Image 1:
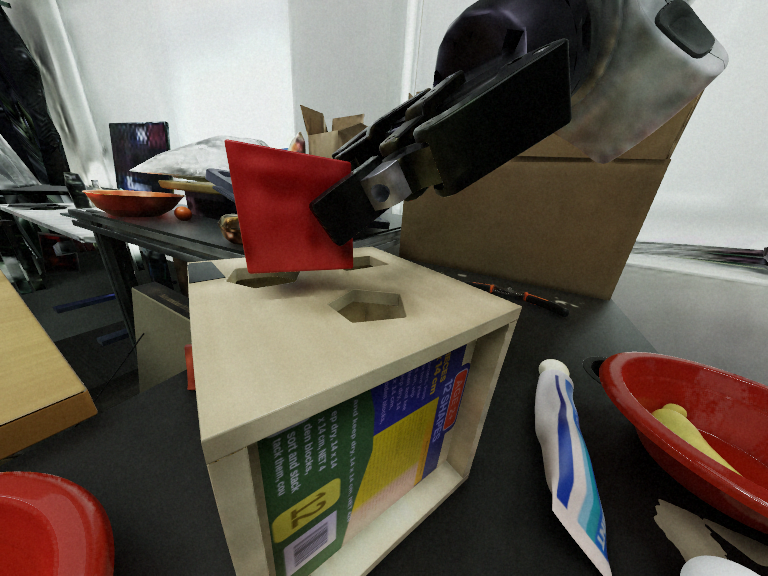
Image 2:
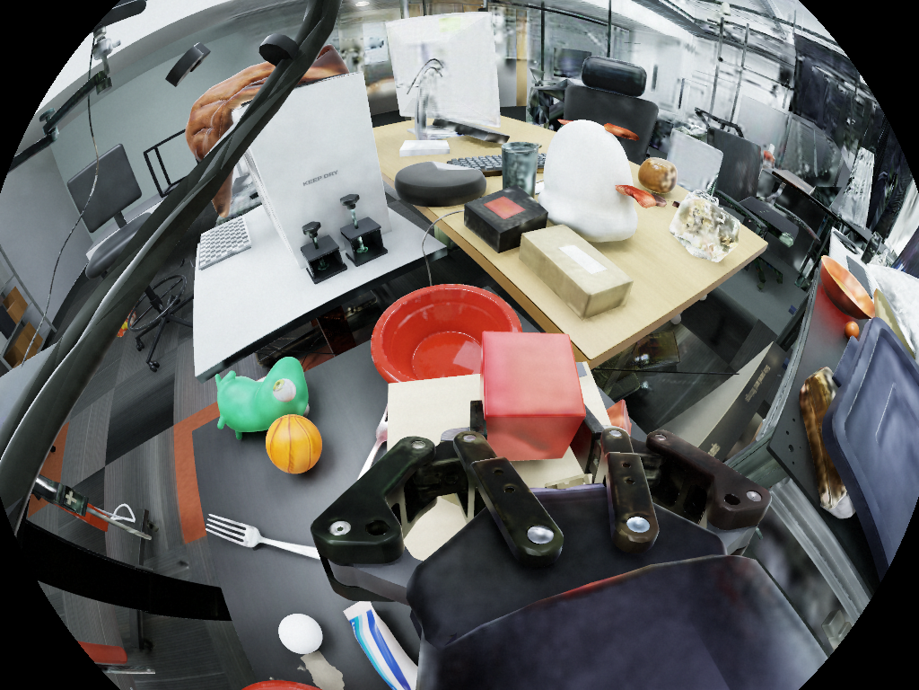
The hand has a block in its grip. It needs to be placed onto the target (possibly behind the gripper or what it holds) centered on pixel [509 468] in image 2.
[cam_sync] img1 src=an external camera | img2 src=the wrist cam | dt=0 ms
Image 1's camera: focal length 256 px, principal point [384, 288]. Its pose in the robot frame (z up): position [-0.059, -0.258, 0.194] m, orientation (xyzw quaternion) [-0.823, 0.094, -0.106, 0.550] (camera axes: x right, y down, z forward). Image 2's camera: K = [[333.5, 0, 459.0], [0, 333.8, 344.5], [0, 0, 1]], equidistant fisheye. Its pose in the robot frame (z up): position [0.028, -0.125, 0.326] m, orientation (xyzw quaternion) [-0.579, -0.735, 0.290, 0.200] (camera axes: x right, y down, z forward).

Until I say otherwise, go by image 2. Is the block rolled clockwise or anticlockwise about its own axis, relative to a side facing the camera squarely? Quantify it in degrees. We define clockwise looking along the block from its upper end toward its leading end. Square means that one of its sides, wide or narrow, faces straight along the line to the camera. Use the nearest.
Anticlockwise, 16°
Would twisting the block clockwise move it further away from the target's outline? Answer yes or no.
Yes
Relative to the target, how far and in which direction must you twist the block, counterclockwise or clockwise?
Twist it 7° counterclockwise.
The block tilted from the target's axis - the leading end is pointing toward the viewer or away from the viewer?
Away
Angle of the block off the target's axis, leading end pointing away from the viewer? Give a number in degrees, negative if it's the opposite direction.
3
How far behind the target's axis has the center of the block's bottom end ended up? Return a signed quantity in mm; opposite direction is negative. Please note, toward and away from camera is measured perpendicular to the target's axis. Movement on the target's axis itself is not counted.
23.6
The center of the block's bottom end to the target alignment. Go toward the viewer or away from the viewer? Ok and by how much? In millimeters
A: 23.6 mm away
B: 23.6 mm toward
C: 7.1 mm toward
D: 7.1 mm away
B
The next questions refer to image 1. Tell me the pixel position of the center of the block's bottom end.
[296, 258]
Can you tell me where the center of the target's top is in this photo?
[341, 282]
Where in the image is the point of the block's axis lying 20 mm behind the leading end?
[295, 219]
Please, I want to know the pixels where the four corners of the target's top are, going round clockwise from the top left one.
[184, 262], [373, 245], [525, 305], [198, 444]
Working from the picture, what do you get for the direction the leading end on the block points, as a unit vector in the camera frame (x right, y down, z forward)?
[-0.12, 0.93, 0.36]
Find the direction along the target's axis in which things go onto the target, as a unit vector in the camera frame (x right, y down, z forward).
[-0.07, 0.93, 0.37]
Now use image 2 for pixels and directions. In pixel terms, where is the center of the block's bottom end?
[519, 422]
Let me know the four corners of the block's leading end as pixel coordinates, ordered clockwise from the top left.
[479, 388], [552, 386], [562, 458], [480, 462]
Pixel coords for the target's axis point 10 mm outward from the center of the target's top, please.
[511, 462]
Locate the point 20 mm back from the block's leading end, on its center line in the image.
[523, 406]
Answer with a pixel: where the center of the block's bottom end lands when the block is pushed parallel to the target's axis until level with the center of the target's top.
[517, 433]
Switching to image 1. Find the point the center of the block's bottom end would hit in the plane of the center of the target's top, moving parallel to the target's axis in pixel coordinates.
[297, 283]
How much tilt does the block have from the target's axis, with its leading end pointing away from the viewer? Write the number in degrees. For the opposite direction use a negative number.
0
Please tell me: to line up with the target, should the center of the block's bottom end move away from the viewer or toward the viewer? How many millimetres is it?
Away, 0.7 mm
